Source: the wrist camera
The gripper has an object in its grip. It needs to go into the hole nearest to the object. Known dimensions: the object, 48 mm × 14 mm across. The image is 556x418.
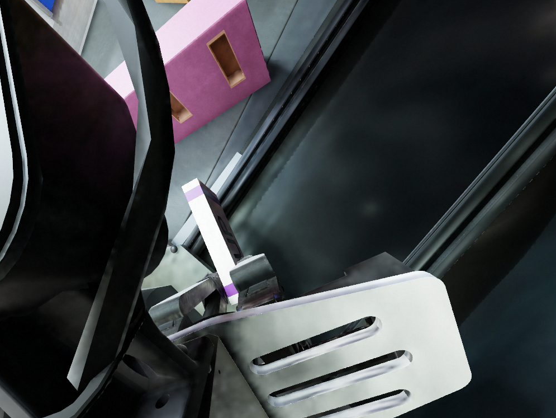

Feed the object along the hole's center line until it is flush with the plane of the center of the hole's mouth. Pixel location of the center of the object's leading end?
(169, 98)
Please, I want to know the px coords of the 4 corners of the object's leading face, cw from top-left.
(181, 186), (196, 177), (216, 194), (203, 201)
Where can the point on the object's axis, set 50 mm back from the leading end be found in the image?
(223, 243)
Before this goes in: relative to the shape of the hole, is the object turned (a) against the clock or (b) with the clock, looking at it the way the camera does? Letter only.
b
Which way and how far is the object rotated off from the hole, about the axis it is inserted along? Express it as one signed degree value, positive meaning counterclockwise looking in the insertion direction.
-8°
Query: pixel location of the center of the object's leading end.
(200, 190)
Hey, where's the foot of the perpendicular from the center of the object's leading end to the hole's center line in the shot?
(202, 194)
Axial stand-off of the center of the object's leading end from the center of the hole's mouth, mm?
98.2 mm
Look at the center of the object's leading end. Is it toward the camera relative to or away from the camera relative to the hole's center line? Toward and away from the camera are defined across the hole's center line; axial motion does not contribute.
Toward
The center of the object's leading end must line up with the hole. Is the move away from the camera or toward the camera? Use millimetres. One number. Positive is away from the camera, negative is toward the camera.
+7.5
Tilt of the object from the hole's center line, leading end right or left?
Left
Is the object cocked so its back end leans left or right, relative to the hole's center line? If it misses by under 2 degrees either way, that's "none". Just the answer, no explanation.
Right
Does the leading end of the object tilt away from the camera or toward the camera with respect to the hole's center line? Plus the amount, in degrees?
Toward, 1 degree
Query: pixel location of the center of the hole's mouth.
(171, 104)
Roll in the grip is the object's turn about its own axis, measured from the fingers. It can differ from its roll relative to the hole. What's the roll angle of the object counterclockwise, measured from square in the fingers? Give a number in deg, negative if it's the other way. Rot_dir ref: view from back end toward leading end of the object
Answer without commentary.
0
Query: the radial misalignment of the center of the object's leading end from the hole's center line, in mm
7.5 mm
